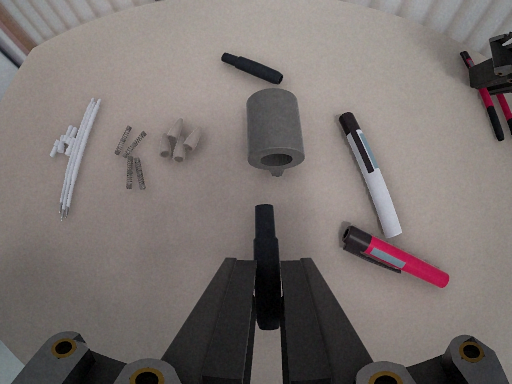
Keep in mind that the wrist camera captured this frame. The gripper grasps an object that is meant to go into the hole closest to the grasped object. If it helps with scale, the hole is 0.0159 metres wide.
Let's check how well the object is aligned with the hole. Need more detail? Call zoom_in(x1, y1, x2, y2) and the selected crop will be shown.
zoom_in(130, 50, 390, 310)
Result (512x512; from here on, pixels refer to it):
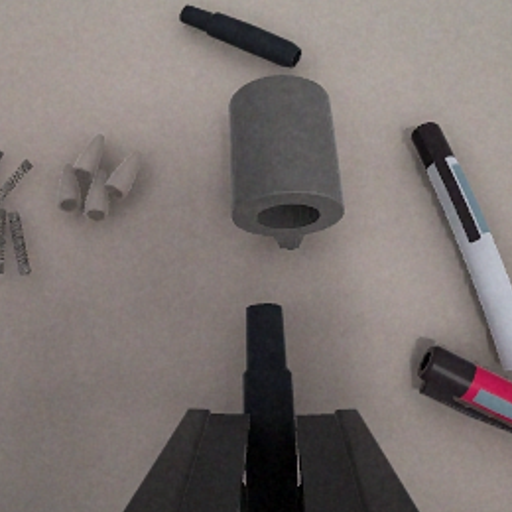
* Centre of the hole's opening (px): [288, 217]
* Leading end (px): [263, 308]
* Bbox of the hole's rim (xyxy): [255, 203, 320, 228]
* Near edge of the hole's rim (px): [288, 204]
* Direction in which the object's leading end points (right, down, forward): [-0.04, -0.95, 0.32]
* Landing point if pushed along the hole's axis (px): [259, 203]

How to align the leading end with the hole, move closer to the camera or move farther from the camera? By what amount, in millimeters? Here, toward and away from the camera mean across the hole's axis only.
9 mm farther

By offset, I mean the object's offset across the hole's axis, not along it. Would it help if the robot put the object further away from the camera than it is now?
Yes

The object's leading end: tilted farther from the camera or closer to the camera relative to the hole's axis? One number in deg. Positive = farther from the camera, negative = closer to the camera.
4
